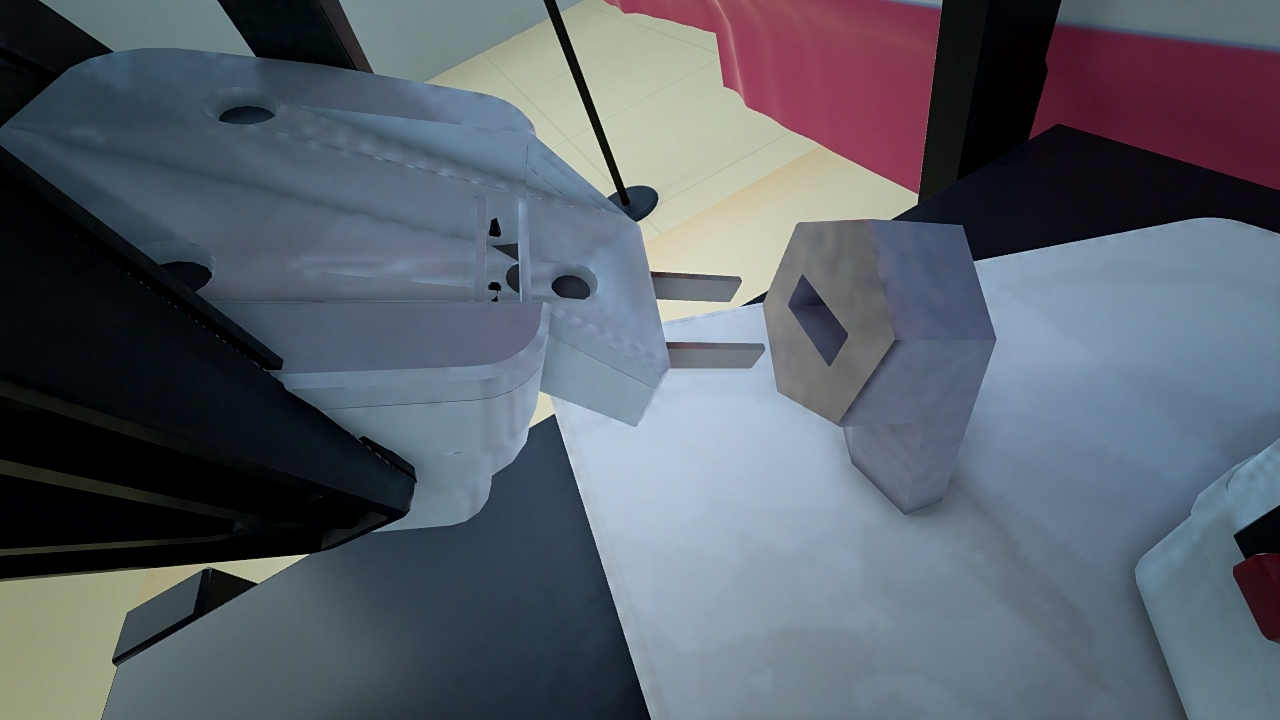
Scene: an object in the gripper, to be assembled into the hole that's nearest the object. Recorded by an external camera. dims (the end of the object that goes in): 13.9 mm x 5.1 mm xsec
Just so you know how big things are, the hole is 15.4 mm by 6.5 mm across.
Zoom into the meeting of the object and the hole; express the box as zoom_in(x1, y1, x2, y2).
zoom_in(380, 90, 1010, 720)
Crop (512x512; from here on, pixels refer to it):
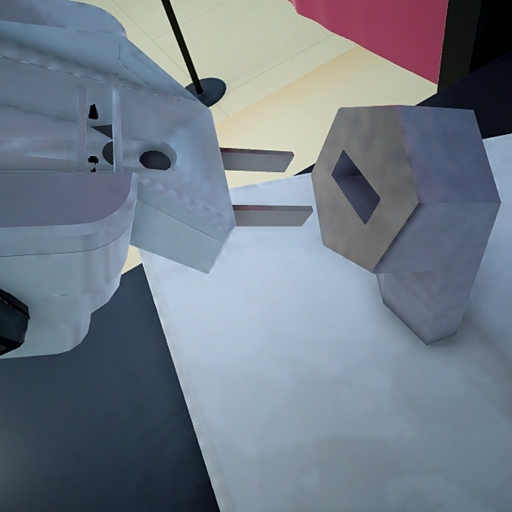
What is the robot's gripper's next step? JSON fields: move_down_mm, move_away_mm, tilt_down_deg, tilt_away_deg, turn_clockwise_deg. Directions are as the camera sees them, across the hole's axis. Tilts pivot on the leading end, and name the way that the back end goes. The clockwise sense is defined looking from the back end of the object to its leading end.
{"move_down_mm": -0.5, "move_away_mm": -0.3, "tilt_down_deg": 1, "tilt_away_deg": 1, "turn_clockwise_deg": -13}
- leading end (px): (297, 188)
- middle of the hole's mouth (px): (353, 185)
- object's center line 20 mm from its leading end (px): (193, 185)
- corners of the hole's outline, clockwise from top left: (343, 148), (381, 199), (365, 225), (331, 174)
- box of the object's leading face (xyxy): [283, 150, 314, 227]
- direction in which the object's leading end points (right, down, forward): [0.96, 0.00, 0.29]
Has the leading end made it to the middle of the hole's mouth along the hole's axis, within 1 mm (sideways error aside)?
no
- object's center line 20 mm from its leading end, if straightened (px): (192, 187)
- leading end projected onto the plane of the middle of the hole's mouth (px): (352, 188)
